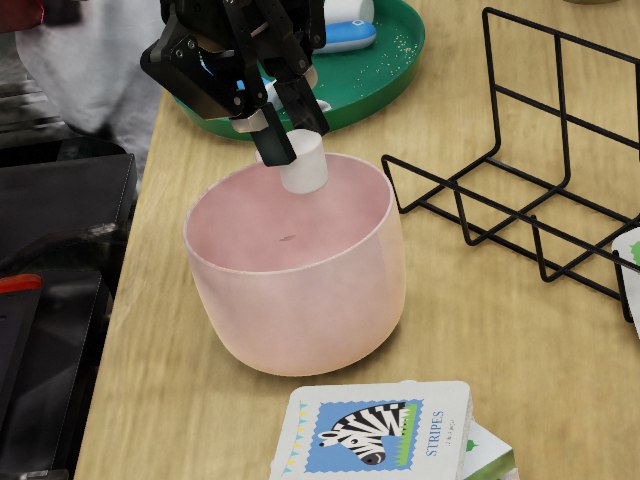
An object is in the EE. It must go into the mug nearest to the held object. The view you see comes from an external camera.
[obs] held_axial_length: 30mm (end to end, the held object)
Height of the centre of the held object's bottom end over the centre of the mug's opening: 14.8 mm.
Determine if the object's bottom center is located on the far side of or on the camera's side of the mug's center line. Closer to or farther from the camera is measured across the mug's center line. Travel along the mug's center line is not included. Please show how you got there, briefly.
Bottom at (305, 183), mug at (289, 216)
Gap along the axis ≈ 14.8 mm
Pushed straight in, it lands at (310, 204)
Its miss has a component of 6.2 px away from the camera
Scale that way ≈ 0.92 px/mm
Offset = 6.2 / 0.92 = 6.7 mm
=> Far side
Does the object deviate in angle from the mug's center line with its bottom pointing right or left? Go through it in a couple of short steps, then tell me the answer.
Bottom at (305, 183)
20 mm back along its center line: (300, 154)
If it were straight, that would be at (299, 155)
The difference has a component of 1.0 px right
At about 1.73 px/mm, that's 1.0 / 1.73 = 0.6 mm
Its tail end leans asin(0.6 / 20) = 2° that way, so its bottom points left
=> Left
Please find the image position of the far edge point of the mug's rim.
(277, 163)
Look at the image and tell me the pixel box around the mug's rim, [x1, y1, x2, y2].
[188, 158, 391, 277]
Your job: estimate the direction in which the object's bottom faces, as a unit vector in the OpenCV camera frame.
[0.16, 0.83, 0.53]
